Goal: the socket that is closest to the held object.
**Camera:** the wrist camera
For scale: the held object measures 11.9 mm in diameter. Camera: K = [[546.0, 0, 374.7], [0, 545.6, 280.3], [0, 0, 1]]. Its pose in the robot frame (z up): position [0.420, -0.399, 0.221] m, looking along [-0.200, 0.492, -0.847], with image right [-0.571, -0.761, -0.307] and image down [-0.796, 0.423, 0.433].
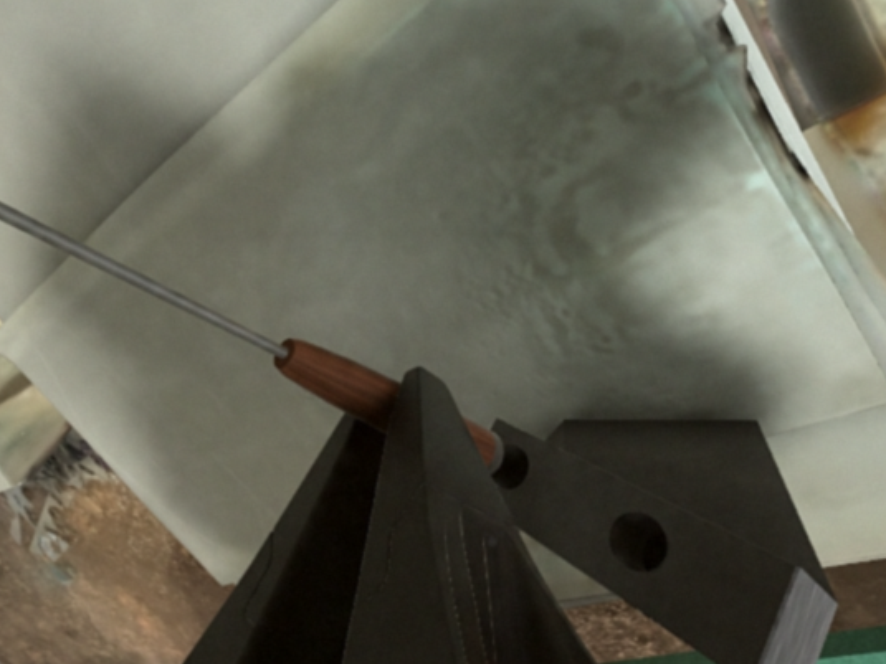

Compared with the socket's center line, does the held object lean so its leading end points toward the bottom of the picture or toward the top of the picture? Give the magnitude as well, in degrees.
Up, 2.5°
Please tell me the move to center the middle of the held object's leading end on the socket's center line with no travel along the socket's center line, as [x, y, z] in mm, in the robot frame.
[1.4, 3.0, -2.6]
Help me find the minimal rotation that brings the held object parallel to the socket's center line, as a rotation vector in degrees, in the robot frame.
[1, 2, -1]
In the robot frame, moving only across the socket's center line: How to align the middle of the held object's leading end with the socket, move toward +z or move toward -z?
-z
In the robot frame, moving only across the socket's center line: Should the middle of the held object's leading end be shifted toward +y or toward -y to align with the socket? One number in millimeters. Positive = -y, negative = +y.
-3.0
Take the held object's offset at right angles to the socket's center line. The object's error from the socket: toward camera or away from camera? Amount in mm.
Toward camera, 4.2 mm.
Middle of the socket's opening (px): (508, 466)
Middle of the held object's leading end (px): (487, 455)
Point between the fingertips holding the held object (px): (402, 382)
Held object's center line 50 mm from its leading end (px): (357, 390)
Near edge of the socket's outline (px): (526, 477)
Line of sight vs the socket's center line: 33.6°
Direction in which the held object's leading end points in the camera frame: [0.66, 0.46, 0.59]
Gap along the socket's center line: 16.8 mm
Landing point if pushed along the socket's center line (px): (519, 474)
